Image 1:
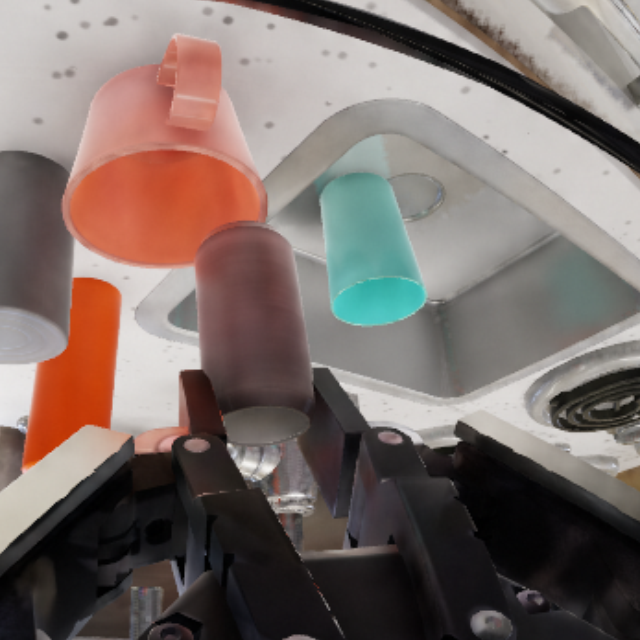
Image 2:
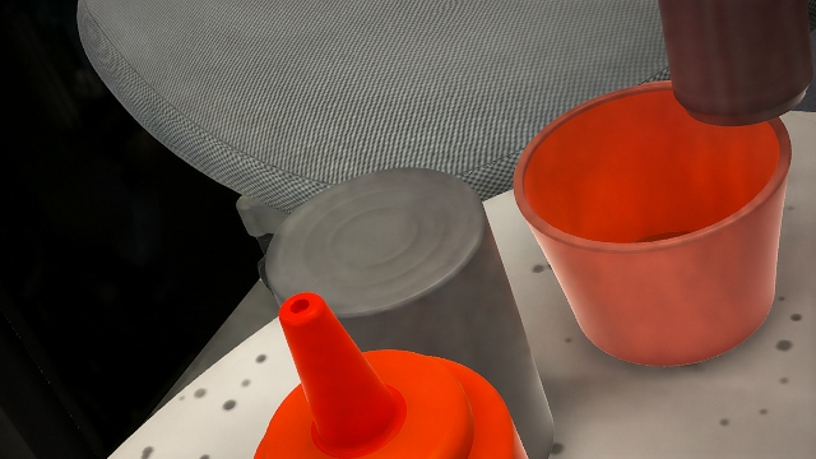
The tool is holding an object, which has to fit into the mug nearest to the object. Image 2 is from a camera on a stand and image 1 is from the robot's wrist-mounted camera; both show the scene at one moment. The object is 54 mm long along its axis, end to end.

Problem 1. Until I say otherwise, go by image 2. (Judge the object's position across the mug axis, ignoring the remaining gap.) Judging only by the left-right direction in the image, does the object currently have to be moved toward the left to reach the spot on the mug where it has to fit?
Yes
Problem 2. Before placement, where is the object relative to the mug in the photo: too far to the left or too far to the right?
It's too far to the right.
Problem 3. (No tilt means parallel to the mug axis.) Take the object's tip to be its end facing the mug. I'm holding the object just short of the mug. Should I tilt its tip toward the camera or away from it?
Away from the camera.
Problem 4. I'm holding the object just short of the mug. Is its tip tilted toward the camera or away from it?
Toward the camera.
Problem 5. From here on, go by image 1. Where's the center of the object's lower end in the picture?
x=242, y=248
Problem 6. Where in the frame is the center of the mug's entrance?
x=165, y=214
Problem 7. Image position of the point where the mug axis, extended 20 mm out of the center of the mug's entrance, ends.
x=167, y=273
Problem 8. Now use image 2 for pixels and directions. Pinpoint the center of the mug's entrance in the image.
x=647, y=158
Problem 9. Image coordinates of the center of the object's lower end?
x=744, y=96
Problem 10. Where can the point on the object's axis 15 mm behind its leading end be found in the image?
x=735, y=29
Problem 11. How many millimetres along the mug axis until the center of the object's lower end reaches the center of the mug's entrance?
11.1 mm
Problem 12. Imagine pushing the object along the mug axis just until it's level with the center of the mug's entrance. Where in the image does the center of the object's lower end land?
x=749, y=140
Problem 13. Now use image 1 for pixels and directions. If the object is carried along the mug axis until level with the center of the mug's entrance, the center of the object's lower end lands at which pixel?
x=239, y=216
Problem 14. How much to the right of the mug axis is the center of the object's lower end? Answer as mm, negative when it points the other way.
21.0
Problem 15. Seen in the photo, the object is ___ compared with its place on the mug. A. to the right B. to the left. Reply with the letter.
A
